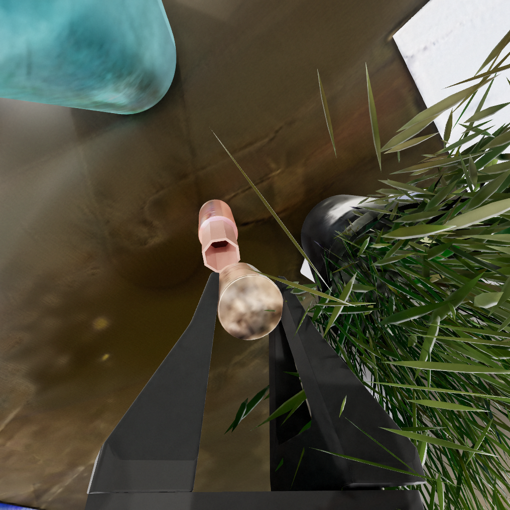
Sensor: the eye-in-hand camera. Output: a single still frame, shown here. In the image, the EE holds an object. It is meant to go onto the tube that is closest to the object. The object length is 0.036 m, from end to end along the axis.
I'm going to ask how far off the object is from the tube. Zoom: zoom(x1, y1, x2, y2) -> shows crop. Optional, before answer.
zoom(150, 200, 320, 370)
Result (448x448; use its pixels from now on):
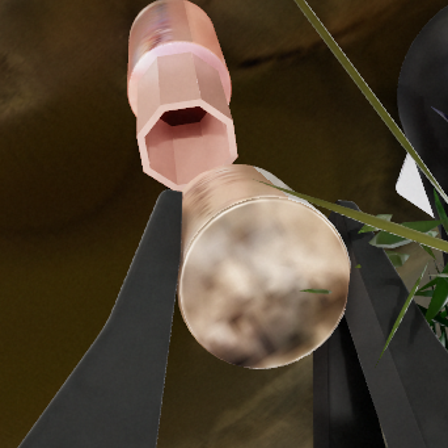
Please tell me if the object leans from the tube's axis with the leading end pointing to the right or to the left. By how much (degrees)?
left, 4°
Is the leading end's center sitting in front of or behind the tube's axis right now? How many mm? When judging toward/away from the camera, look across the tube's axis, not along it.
behind, 11.9 mm
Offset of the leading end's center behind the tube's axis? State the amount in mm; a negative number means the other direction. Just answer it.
11.9
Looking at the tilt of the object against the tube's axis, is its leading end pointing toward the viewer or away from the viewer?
away
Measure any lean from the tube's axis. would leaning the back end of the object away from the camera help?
yes
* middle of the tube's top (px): (187,146)
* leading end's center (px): (234,231)
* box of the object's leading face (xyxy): [165, 163, 300, 297]
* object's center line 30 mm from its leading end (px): (260,273)
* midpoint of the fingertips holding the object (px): (253,216)
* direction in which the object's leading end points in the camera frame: [-0.19, -0.11, 0.98]
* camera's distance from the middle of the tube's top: 15.7 cm
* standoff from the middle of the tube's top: 16.3 mm
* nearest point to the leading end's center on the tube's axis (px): (193,182)
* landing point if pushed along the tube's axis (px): (225,191)
